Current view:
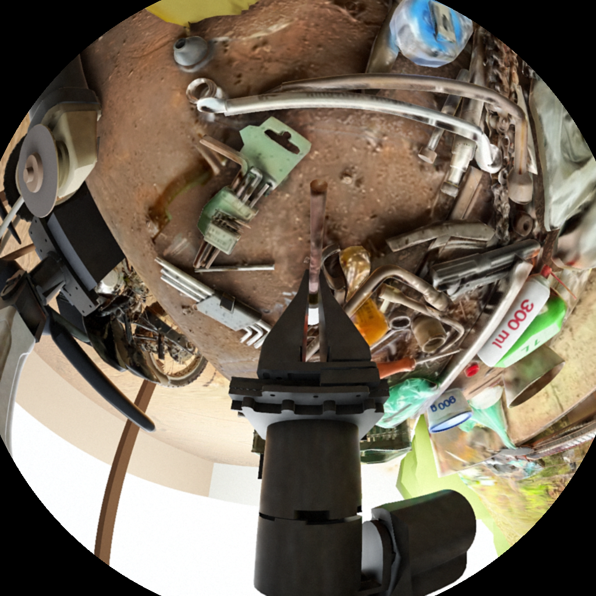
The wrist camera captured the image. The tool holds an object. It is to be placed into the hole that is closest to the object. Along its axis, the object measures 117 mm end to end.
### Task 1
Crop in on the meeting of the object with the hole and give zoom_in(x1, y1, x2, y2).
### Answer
zoom_in(260, 220, 360, 320)
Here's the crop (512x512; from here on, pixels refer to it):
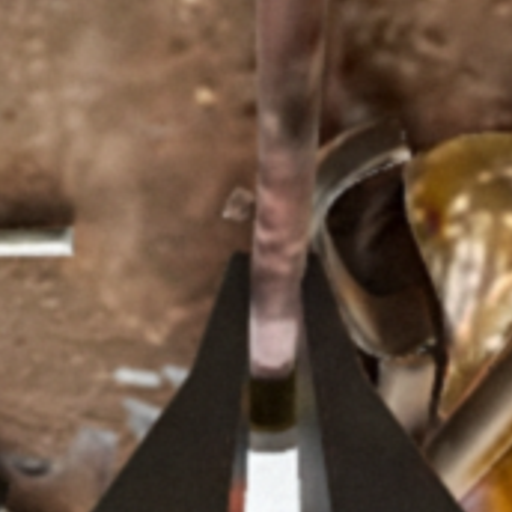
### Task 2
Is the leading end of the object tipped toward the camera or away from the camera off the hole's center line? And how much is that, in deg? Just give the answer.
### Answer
Away, 4 degrees
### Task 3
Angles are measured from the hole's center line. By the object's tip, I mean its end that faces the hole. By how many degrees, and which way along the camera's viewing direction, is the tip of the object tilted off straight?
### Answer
4° away from the camera
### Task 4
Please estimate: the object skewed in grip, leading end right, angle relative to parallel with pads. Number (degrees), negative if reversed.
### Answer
0
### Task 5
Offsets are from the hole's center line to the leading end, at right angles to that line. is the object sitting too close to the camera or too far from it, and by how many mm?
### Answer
too far from the camera, 4.7 mm
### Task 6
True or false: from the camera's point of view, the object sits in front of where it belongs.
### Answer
False
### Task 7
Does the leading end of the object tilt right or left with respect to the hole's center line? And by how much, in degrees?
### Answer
0 degrees
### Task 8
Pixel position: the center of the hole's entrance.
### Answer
(268, 391)
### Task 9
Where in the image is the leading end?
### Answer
(270, 362)
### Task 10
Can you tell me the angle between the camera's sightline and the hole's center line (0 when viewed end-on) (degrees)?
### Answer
24 degrees
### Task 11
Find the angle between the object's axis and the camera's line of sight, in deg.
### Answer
22 degrees
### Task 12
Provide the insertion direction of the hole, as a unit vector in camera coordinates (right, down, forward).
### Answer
[0.04, 0.40, 0.91]
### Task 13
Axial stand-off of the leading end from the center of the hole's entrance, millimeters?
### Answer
1.6 mm
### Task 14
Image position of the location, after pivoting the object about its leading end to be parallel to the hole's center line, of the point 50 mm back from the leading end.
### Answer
(277, 195)
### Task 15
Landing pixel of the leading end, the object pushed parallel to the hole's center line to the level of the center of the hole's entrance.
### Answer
(270, 366)
